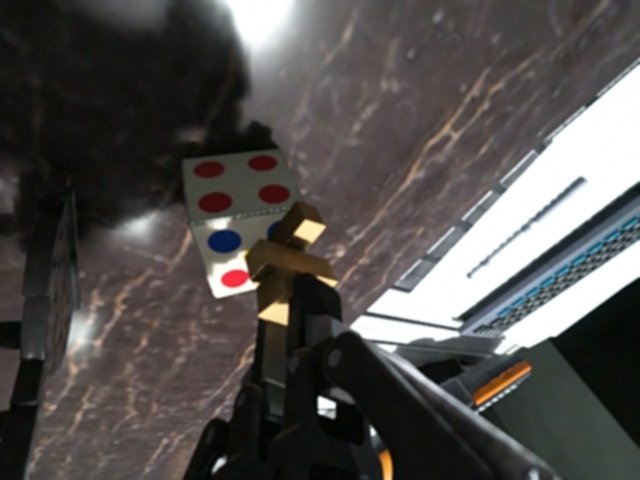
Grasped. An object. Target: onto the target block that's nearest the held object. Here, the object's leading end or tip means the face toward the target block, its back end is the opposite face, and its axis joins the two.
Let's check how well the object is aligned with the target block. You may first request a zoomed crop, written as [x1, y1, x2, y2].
[210, 190, 390, 370]
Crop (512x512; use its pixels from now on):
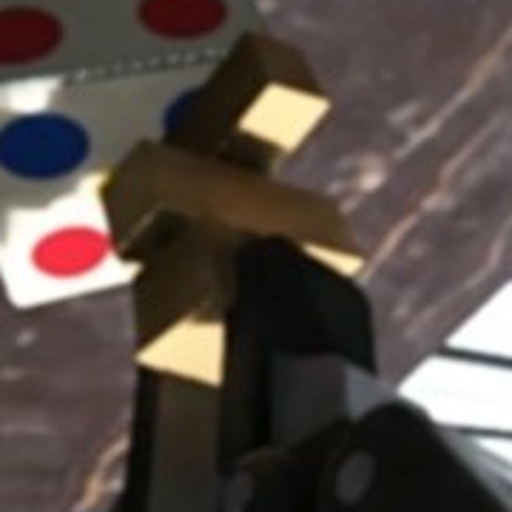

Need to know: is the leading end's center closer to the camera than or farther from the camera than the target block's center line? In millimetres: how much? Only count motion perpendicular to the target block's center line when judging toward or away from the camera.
2.5 mm farther

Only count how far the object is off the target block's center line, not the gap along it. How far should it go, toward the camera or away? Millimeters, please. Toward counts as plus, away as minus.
+2.5 mm

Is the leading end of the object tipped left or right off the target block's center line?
Right

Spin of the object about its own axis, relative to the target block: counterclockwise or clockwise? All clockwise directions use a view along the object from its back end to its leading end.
Clockwise

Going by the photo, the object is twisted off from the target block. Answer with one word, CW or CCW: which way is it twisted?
CW

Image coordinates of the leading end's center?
(248, 285)

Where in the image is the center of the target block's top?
(245, 261)

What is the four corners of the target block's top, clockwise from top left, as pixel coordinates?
(157, 204), (365, 261), (318, 308), (110, 262)

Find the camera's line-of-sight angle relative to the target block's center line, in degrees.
53

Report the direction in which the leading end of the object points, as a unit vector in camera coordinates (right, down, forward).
[-0.18, -0.71, 0.68]

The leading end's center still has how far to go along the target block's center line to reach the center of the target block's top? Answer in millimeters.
2.8 mm

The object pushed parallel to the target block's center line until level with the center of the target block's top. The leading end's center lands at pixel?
(244, 271)

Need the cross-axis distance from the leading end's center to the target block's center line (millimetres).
2.6
